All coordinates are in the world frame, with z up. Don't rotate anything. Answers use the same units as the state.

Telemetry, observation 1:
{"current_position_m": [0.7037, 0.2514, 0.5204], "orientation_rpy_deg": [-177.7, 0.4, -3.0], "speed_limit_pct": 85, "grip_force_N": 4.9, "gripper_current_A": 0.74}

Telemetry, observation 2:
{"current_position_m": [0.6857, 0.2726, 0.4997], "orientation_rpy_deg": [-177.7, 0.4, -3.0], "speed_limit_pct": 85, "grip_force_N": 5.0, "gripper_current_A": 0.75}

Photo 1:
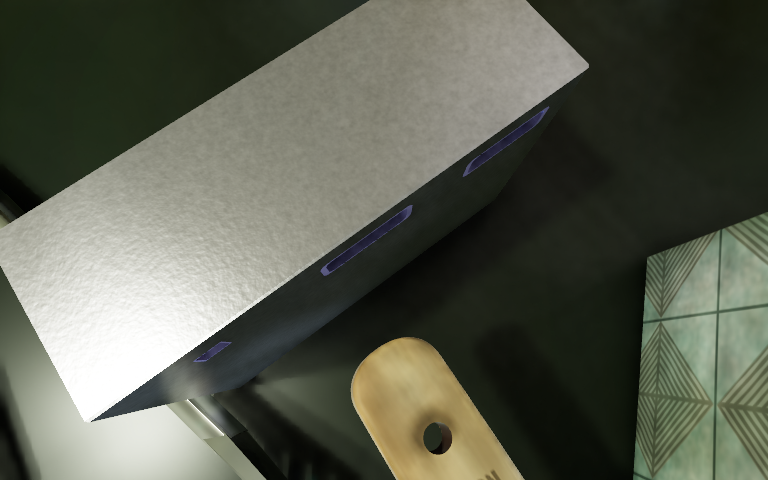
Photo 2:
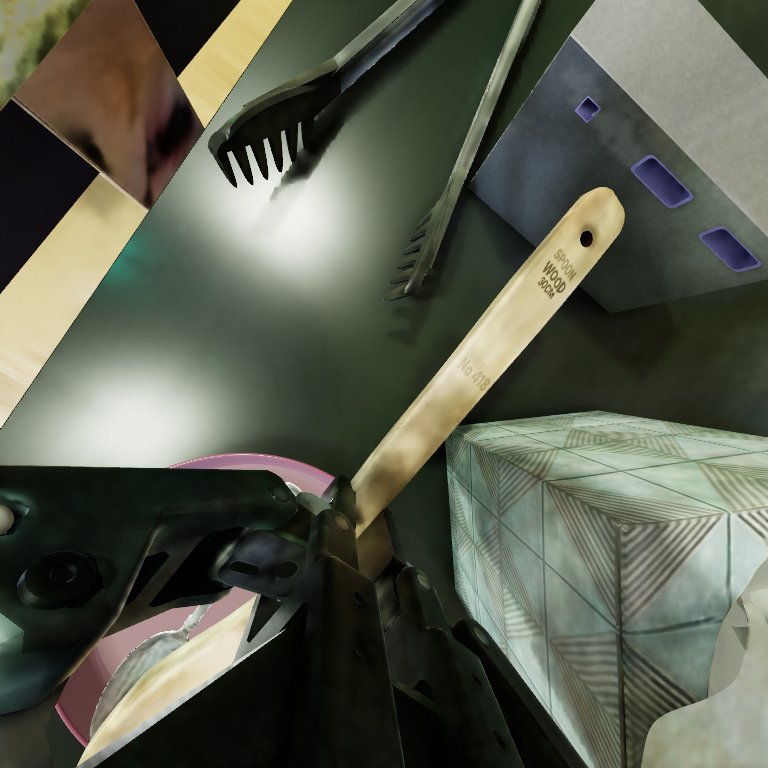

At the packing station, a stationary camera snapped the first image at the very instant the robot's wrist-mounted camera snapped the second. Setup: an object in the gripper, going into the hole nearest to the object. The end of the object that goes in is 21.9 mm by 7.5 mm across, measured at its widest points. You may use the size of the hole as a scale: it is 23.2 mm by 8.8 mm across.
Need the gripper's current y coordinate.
0.2726

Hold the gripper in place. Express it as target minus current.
[0.0000, 0.0000, 0.0000]
